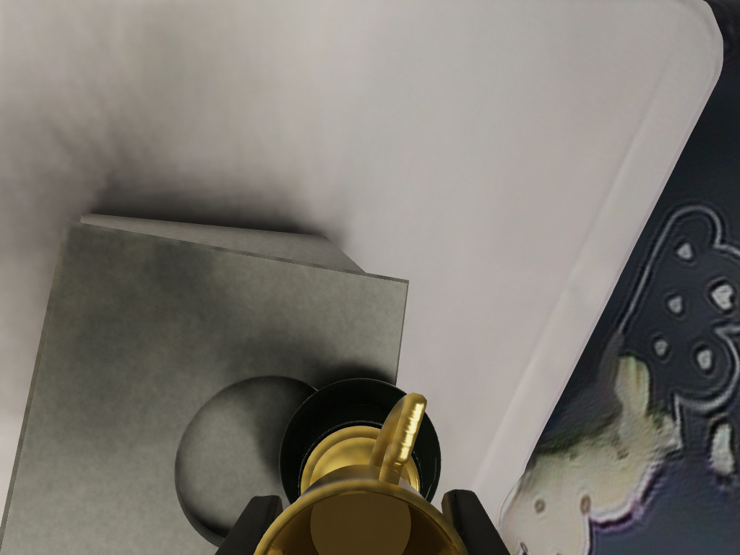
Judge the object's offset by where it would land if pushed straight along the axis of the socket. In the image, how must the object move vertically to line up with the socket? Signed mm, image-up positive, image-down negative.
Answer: -1.1 mm
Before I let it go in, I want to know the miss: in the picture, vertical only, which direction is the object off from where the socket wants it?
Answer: Up
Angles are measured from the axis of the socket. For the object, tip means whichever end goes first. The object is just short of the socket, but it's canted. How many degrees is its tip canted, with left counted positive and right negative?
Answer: -15°
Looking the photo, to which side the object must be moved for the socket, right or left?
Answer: Left
